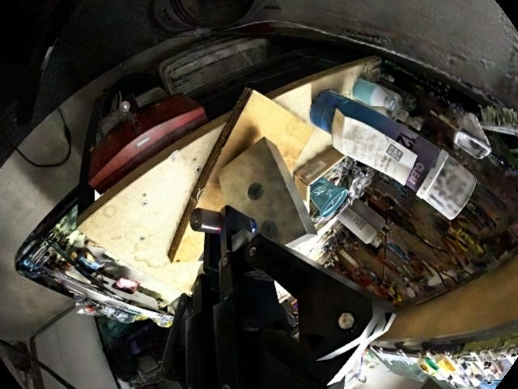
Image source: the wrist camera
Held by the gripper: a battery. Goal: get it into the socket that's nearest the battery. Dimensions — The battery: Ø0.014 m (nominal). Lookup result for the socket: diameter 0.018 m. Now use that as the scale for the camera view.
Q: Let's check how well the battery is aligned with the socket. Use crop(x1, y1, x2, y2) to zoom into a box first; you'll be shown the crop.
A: crop(160, 140, 300, 280)
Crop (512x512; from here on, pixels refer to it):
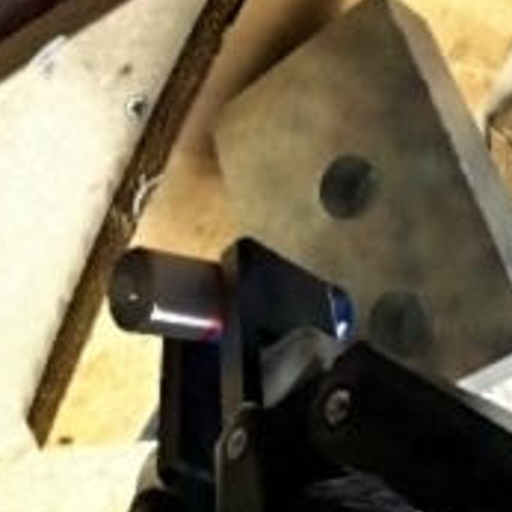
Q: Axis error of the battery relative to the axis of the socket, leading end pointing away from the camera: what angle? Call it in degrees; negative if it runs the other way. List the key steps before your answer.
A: If it were straight, the battery would be seen about 37° from end-on
It's seen about 41° from end-on
Its back end leans 41 - 37 = 4° away from the camera, so its leading end points towards the camera
=> -4
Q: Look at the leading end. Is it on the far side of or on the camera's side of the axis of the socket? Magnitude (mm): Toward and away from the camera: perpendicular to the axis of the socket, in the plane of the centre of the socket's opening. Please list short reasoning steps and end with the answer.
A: Leading end at (328, 317), socket at (398, 325)
Gap along the axis ≈ 35.4 mm
Pushed straight in, it lands at (415, 327)
Its miss has a component of 17.7 px towards the camera
Scale that way ≈ 3.53 px/mm
Offset = 17.7 / 3.53 = 5.0 mm
=> 5.0 mm to the camera's side
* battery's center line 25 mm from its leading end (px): (238, 305)
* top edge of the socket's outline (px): (402, 289)
